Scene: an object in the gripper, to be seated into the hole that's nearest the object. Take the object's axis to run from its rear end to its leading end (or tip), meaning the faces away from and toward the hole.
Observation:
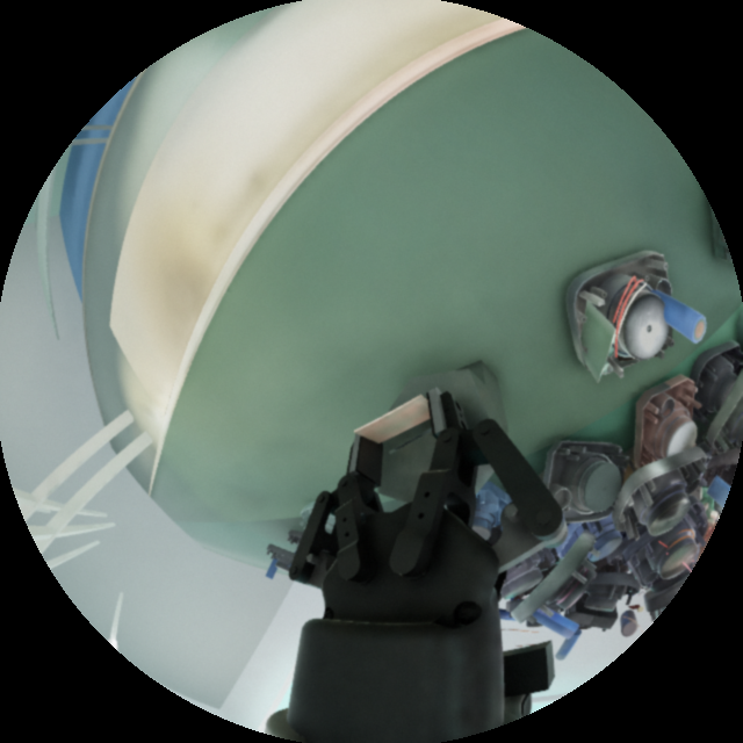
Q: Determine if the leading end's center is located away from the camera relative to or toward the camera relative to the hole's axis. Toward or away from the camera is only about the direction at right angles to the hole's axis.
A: Away
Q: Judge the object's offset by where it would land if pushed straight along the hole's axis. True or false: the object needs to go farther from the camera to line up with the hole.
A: False
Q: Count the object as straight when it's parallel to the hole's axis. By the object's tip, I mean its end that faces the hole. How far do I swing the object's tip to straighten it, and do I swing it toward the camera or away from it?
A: 8°, toward the camera
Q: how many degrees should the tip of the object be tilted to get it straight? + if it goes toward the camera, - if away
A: +8°
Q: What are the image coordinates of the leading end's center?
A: (408, 428)
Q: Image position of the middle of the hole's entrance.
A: (422, 434)
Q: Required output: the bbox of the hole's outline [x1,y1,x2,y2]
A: [393, 414, 454, 451]
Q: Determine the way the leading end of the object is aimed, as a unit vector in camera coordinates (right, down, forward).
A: [0.66, 0.45, 0.61]
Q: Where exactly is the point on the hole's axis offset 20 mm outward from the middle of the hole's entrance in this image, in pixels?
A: (402, 424)
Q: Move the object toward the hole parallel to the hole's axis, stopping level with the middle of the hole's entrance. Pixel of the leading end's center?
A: (418, 433)
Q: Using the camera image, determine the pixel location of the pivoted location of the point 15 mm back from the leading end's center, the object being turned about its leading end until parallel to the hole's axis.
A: (392, 421)
